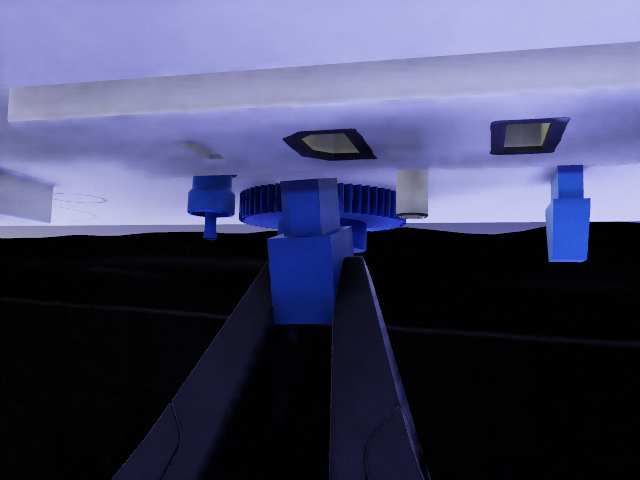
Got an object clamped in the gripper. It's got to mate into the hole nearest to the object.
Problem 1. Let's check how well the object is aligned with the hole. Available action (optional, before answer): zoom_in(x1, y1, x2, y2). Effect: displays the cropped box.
zoom_in(150, 80, 460, 390)
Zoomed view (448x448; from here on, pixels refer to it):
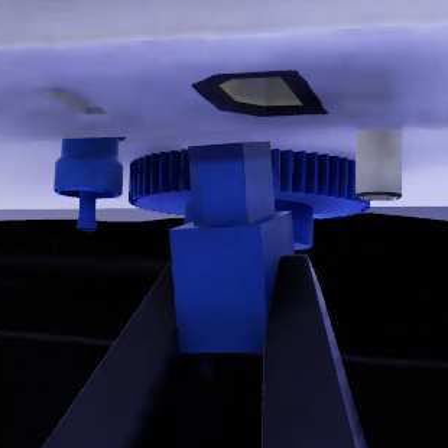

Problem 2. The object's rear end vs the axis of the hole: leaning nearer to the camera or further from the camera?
further

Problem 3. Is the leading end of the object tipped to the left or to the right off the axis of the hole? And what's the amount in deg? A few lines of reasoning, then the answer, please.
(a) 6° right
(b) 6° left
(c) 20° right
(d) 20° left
Leading end at [229, 143]
20 mm back along its center line: [239, 288]
If it were straight, that would be at [225, 290]
The difference has a component of 14.4 px to the right
At about 7.32 px/mm, that's 14.4 / 7.32 = 2.0 mm
Its rear end leans asin(2.0 / 20) = 6° that way, so its leading end points to the left
Answer: b

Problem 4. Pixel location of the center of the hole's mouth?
[259, 96]

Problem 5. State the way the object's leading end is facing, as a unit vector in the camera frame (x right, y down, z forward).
[-0.07, -0.99, -0.09]

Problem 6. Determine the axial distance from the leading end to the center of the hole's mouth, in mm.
6.7

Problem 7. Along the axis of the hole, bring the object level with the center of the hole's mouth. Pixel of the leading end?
[230, 95]

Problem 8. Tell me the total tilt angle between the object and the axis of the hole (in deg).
12
